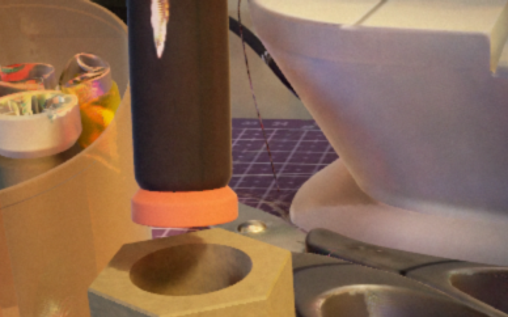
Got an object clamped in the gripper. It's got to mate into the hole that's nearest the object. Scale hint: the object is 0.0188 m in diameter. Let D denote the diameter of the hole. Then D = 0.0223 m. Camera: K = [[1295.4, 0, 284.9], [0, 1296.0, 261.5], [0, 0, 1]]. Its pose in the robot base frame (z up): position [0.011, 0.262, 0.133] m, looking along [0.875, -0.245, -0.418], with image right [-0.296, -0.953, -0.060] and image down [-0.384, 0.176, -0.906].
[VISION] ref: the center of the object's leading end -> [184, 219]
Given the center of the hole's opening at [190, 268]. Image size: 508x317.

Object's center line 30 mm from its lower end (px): [178, 47]
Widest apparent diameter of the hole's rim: 124 px
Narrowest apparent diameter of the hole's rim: 52 px
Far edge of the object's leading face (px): [183, 210]
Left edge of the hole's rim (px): [128, 274]
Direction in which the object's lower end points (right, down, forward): [0.02, 0.98, 0.19]
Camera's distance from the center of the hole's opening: 23.4 cm
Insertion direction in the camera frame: [0.06, 0.91, 0.42]
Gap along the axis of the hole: 10 mm
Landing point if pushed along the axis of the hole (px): [189, 267]
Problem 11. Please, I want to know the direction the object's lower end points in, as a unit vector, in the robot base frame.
[-0.21, 0.11, -0.97]
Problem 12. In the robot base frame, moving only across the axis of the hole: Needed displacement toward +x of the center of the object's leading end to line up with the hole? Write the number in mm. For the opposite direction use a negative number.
0
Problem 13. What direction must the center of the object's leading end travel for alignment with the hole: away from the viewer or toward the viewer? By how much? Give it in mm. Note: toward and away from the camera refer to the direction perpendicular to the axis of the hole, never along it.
0 mm
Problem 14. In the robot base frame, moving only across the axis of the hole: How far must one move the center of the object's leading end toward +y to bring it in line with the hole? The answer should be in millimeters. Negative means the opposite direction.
0
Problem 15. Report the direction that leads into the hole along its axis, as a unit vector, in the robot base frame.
[0.00, 0.00, -1.00]
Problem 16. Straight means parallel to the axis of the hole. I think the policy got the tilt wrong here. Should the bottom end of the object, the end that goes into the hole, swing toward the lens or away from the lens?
away
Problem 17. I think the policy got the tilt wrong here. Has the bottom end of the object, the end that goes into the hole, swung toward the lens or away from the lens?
toward
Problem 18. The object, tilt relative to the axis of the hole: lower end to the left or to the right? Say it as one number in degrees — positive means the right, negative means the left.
-3.7
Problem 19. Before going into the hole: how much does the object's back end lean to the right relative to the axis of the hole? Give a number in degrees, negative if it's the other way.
3.7
